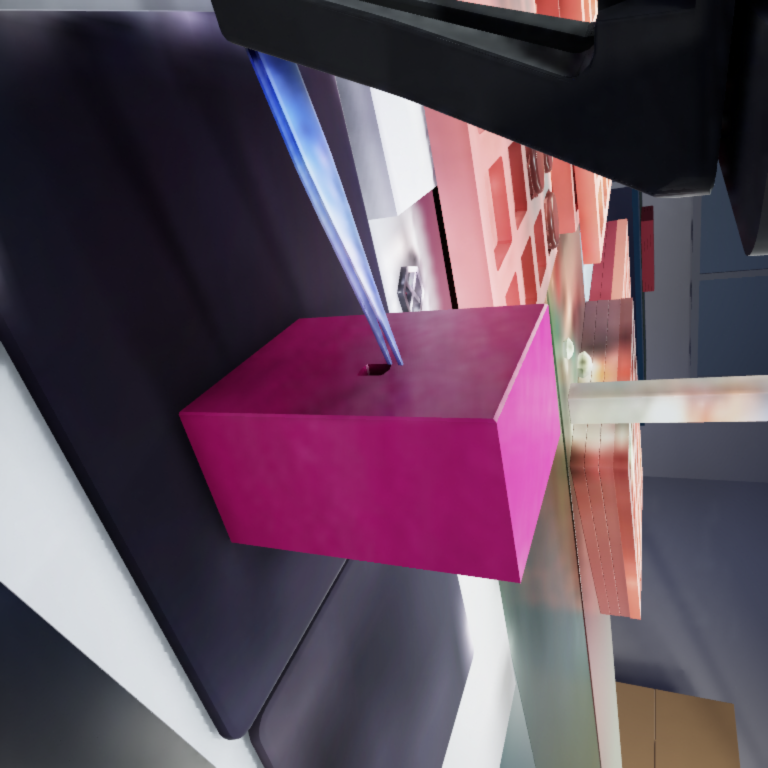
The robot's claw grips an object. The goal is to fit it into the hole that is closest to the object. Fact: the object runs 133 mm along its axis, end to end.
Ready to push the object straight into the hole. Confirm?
Not yet. Tilt the object's rear end 8.1° right and 5.4° away from the camera, pivoting on its leading end. Move the object 5.0 mm left and 2.4 mm away from the camera. Then push it straight in.

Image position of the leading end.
(395,364)

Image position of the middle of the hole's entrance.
(374,369)

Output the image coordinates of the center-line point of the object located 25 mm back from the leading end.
(357,267)

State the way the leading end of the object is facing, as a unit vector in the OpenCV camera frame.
[0.33, 0.80, 0.50]

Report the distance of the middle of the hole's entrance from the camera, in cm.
14.0 cm

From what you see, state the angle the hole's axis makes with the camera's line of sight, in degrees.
66.4°

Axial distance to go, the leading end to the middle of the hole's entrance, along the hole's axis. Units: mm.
1.2 mm

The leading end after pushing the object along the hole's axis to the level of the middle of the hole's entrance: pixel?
(396,368)

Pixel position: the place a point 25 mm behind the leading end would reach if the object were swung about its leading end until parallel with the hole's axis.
(372,259)
